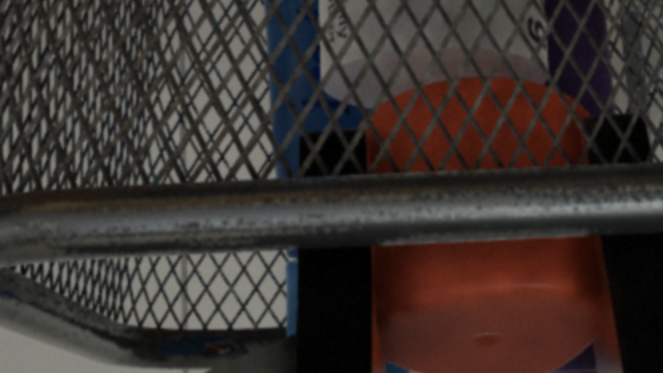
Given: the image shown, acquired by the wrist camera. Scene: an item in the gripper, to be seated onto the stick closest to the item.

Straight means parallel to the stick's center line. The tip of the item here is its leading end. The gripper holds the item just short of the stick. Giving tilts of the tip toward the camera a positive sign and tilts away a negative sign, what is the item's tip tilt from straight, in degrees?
-16.8°

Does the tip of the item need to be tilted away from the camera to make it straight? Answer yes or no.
no

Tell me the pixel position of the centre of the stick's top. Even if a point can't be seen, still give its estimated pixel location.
(435, 83)

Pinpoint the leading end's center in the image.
(475, 142)

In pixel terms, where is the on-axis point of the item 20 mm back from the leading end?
(485, 302)

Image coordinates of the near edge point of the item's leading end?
(472, 75)

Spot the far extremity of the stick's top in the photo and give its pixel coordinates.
(438, 113)

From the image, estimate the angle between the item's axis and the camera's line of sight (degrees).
59.3 degrees

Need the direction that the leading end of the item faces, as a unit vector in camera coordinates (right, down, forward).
[-0.08, -0.87, 0.49]

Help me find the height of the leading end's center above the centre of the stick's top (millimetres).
7.4 mm

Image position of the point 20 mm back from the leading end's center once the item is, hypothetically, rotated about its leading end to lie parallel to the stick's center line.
(484, 316)

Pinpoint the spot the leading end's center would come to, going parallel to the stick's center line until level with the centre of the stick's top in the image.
(471, 81)

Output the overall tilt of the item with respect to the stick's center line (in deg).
16.8 degrees
